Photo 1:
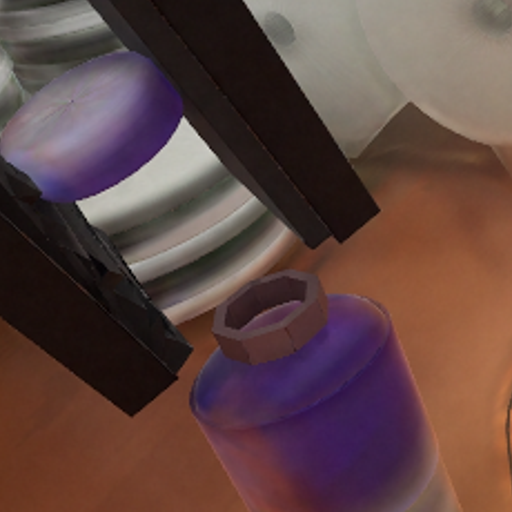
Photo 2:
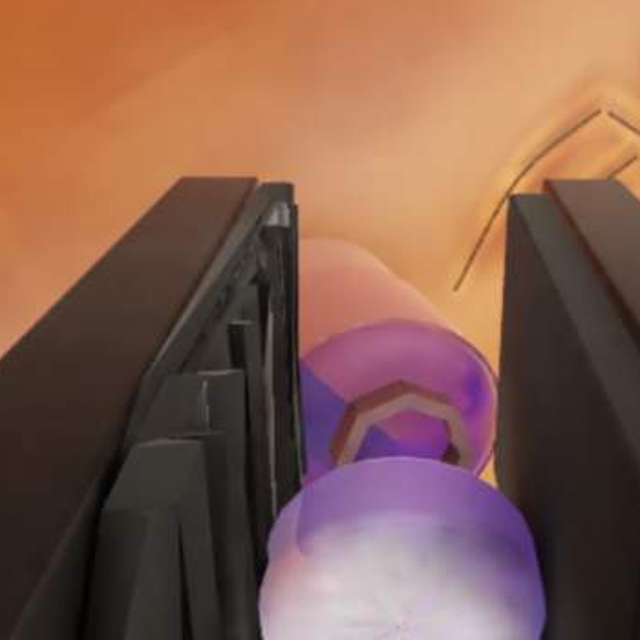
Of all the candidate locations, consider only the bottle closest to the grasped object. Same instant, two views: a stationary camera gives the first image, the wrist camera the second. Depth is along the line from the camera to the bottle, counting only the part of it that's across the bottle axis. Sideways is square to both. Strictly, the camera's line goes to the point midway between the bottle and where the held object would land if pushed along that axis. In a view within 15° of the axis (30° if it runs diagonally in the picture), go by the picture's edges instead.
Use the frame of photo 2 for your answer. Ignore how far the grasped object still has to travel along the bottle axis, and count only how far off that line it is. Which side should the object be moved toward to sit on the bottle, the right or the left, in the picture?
right
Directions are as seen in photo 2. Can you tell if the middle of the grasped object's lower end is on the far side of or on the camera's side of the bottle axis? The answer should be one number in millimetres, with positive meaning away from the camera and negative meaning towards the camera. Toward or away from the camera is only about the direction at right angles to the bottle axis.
-7.3
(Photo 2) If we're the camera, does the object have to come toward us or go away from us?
away from us
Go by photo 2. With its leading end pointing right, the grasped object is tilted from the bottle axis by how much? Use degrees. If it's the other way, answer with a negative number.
+15
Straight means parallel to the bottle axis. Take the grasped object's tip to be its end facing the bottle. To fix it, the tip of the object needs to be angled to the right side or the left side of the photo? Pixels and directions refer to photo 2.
It needs to be angled to the left side.
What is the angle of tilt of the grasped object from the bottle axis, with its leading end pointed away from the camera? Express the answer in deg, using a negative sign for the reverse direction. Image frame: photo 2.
-1
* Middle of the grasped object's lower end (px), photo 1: (114, 148)
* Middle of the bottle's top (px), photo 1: (266, 303)
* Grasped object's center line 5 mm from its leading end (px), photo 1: (84, 115)
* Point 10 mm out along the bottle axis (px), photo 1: (233, 235)
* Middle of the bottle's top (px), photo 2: (407, 460)
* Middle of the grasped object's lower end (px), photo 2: (401, 550)
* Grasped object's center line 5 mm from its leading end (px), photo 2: (401, 601)
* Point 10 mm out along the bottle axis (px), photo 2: (436, 510)
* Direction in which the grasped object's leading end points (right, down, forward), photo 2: [-0.01, -0.39, 0.92]
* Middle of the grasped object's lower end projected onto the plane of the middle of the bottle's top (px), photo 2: (338, 418)
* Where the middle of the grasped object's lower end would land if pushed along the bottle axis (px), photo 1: (202, 314)
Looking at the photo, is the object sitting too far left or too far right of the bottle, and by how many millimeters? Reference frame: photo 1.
Too far left, 7.1 mm
